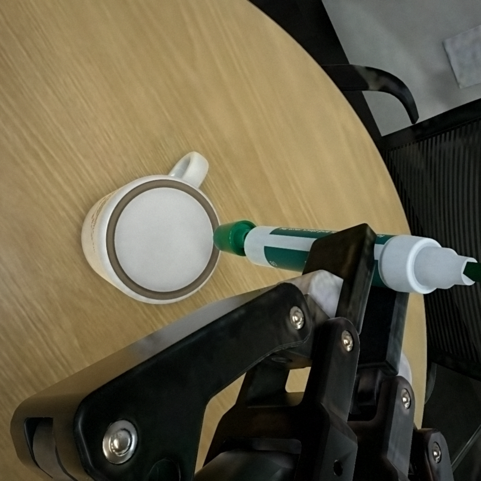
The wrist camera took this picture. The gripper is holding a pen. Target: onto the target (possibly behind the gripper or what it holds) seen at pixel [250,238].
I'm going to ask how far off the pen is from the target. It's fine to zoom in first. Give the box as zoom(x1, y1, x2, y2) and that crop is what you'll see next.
zoom(190, 200, 300, 310)
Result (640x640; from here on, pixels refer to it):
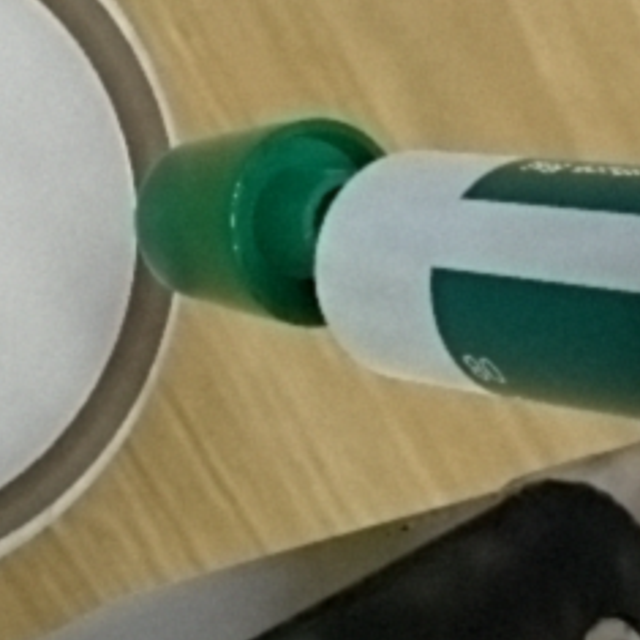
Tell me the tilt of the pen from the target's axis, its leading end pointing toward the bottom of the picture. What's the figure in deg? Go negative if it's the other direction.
-1.8
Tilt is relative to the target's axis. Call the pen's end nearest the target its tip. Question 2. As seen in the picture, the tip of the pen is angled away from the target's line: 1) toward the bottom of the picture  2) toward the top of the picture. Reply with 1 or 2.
2
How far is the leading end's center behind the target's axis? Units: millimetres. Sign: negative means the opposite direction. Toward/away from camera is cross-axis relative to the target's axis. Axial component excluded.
-6.6
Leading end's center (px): (410, 264)
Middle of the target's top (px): (350, 224)
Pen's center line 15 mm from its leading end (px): (512, 277)
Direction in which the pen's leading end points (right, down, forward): [-0.47, -0.05, 0.88]
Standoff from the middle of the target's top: 21.2 mm
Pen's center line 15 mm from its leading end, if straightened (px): (515, 271)
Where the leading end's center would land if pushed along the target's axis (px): (283, 255)
